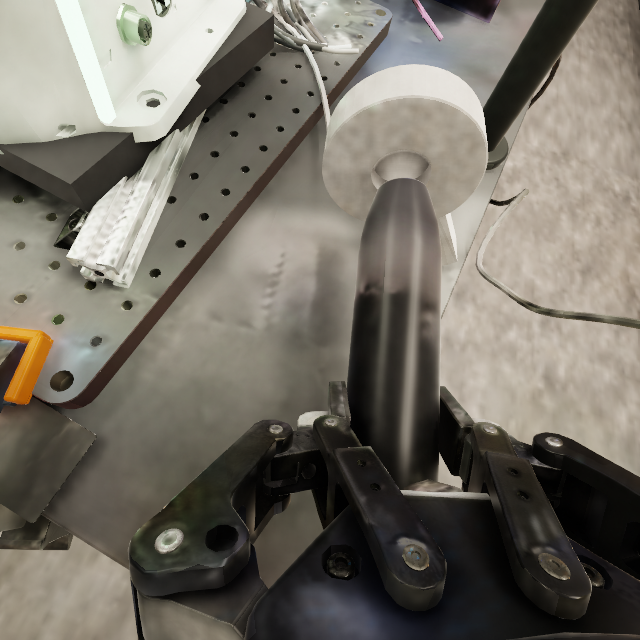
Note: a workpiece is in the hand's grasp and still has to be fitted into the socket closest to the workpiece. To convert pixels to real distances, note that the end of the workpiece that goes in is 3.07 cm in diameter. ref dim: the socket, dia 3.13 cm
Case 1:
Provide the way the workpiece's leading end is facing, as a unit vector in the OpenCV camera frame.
[0.10, -0.96, 0.25]
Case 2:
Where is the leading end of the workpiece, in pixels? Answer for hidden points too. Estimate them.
(401, 191)
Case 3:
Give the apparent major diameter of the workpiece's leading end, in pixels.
51
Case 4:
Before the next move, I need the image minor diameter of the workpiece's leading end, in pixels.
30
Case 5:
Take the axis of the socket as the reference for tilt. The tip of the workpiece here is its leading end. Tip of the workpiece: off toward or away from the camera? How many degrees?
Toward, 10°
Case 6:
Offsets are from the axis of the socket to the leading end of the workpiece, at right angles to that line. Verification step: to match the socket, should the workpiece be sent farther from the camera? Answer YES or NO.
YES
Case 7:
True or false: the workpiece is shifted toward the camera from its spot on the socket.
True
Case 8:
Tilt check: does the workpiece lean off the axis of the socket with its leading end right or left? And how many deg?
1° right
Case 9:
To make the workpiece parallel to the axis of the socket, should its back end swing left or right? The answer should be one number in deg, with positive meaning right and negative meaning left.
1
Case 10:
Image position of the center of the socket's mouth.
(400, 175)
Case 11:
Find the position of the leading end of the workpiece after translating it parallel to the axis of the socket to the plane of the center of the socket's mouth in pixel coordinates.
(402, 167)
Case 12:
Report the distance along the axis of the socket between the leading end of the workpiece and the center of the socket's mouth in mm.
17 mm
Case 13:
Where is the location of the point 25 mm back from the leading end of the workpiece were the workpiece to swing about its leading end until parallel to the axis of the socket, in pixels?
(401, 230)
